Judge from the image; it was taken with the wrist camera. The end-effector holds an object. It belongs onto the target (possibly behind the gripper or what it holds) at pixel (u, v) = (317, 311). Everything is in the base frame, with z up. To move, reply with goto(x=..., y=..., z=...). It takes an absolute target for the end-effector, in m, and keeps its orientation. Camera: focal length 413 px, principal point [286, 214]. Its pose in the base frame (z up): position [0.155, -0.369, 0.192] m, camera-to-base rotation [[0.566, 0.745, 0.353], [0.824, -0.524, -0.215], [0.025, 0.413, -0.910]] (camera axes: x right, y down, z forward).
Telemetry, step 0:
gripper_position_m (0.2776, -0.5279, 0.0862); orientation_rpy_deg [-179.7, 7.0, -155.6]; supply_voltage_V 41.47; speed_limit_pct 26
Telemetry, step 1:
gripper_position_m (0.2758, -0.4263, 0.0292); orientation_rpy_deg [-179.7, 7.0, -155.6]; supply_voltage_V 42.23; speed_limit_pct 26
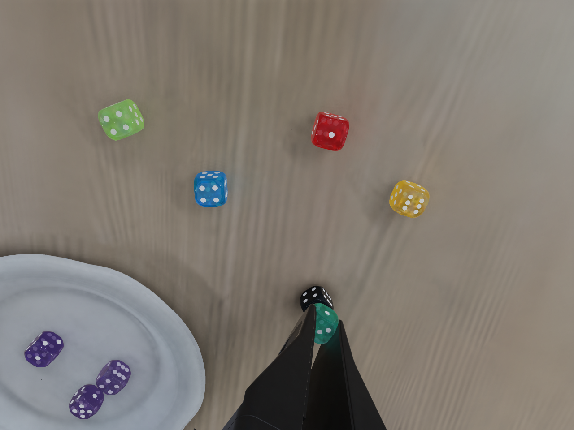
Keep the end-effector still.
goto(x=0.2758, y=-0.4263, z=0.0292)

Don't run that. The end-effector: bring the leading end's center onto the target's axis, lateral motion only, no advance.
goto(x=0.2800, y=-0.4290, z=0.0292)

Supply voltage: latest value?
42.23 V
